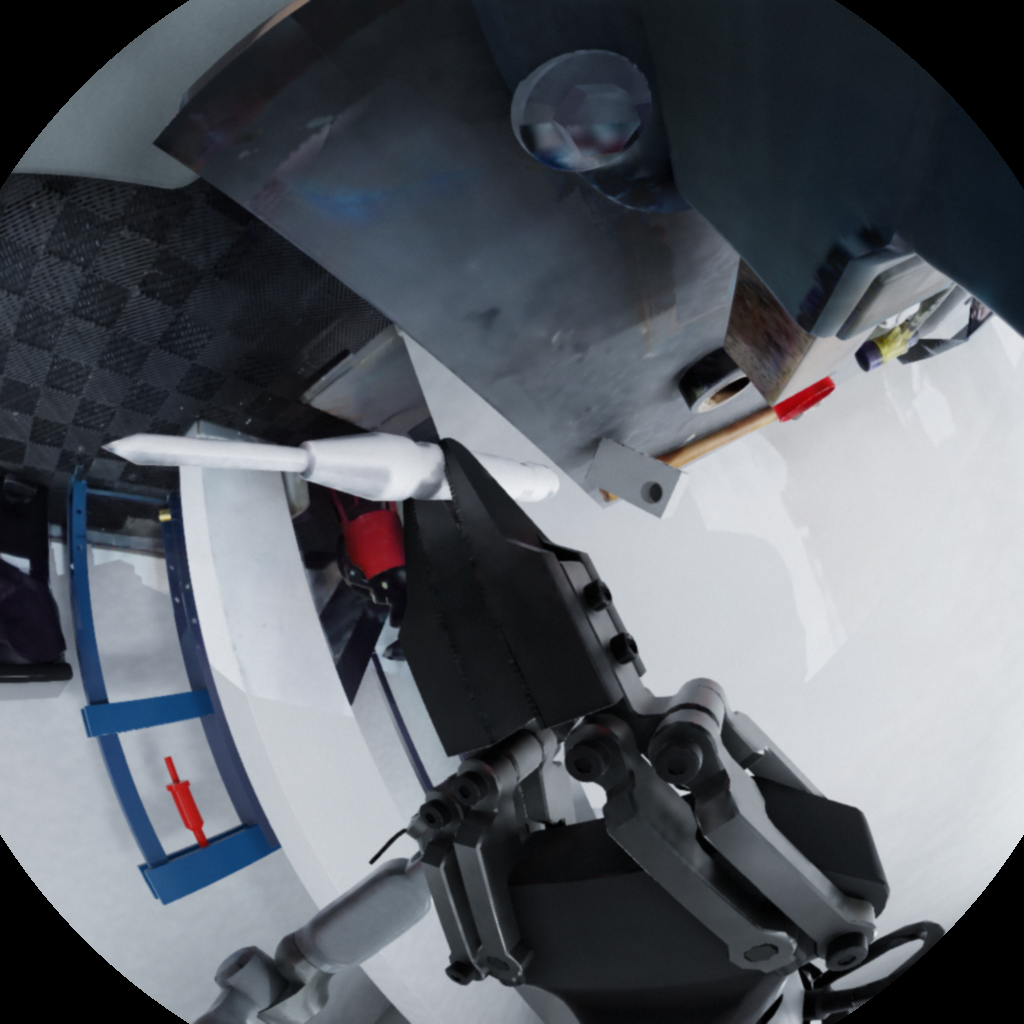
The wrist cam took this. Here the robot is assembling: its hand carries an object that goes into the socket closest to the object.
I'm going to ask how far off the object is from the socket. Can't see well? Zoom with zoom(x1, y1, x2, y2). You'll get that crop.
zoom(410, 310, 710, 610)
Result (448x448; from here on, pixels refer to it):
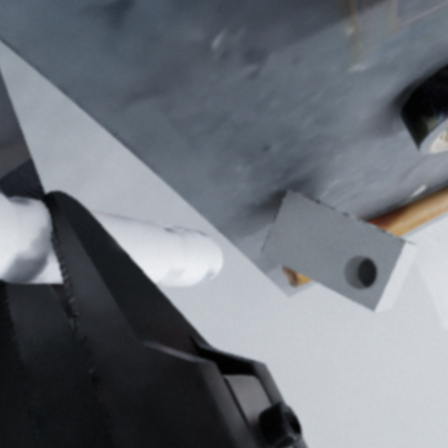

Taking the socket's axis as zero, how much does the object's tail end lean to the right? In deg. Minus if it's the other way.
6

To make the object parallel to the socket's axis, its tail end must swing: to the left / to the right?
Left

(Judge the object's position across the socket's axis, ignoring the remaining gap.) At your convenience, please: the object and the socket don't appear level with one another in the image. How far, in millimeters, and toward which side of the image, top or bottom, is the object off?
Toward the top, 1.9 mm

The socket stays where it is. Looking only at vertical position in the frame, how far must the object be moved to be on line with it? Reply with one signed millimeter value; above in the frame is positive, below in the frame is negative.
-1.9 mm
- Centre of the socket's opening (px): x=360, y=272
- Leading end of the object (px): x=205, y=259
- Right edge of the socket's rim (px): x=376, y=272
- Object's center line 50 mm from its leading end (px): x=85, y=247
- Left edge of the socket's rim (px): x=344, y=272

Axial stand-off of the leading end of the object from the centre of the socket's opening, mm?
Can't tell exactly from nearly end-on: probably 129 to 158 mm. A side view would settle it.
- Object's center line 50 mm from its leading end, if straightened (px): x=61, y=253
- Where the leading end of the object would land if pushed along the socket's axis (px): x=360, y=268
